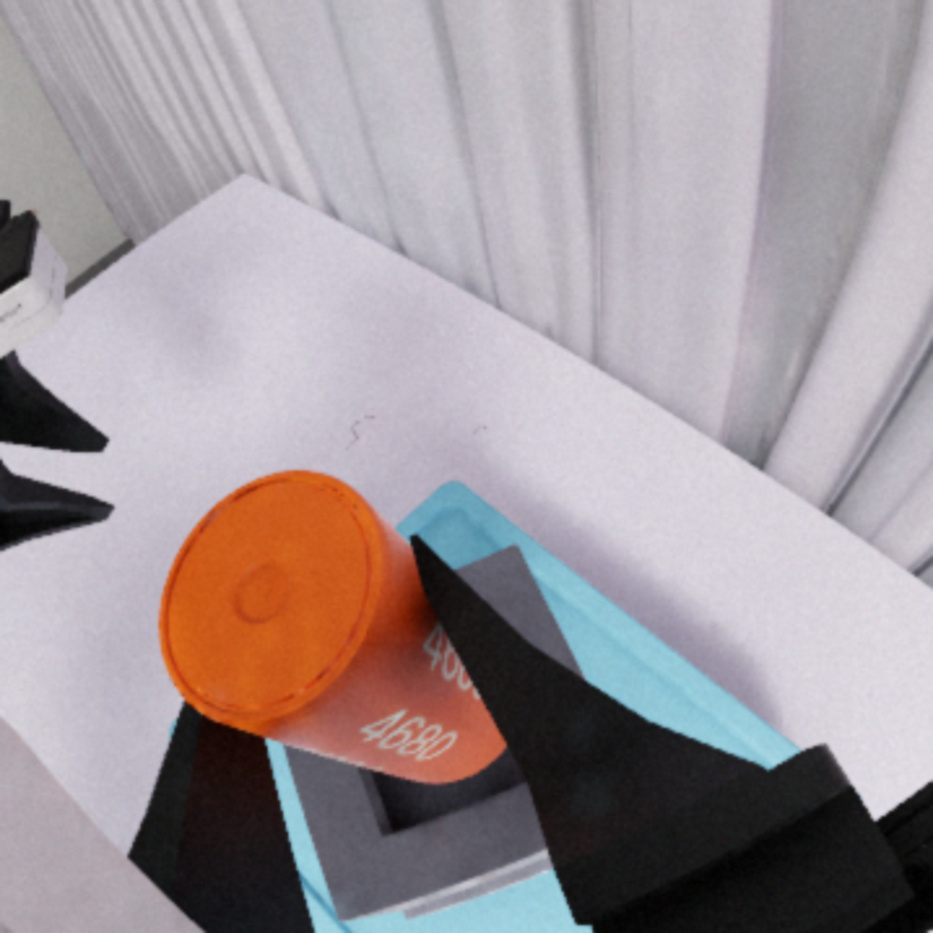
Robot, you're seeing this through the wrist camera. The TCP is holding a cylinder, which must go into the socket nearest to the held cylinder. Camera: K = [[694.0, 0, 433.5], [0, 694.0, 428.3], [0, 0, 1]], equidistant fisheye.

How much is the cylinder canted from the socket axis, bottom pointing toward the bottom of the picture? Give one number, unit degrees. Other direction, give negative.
-1

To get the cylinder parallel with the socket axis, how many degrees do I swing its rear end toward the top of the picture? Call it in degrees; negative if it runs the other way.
1

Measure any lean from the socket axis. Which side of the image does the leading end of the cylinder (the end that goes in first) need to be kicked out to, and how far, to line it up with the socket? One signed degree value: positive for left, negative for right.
12°

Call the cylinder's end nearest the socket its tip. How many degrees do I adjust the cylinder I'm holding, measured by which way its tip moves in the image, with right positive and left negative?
-12°

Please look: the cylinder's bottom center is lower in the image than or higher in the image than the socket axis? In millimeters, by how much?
4 mm higher

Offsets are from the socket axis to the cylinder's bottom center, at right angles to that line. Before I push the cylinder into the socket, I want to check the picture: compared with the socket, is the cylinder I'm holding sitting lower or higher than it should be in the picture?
higher

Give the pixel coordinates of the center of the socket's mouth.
(434, 727)

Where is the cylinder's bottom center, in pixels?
(439, 696)

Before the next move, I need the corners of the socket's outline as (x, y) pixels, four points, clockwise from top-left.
(329, 682), (482, 620), (550, 772), (382, 838)

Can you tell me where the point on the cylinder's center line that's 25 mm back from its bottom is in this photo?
(399, 674)

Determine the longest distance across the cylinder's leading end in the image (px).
174

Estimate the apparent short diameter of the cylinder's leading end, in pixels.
159

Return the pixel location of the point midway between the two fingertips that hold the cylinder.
(322, 609)

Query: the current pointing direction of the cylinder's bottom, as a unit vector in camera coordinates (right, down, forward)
[0.38, 0.54, 0.76]

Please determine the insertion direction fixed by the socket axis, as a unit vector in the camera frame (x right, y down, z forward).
[0.18, 0.59, 0.79]

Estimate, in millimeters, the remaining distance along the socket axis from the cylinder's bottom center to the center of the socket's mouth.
Can't tell exactly at this size: roughly 8 to 30 mm. A closer look would help.

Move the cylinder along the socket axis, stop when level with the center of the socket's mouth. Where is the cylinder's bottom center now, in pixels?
(451, 713)

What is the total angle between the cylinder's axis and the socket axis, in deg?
12

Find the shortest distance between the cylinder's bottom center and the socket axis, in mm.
6
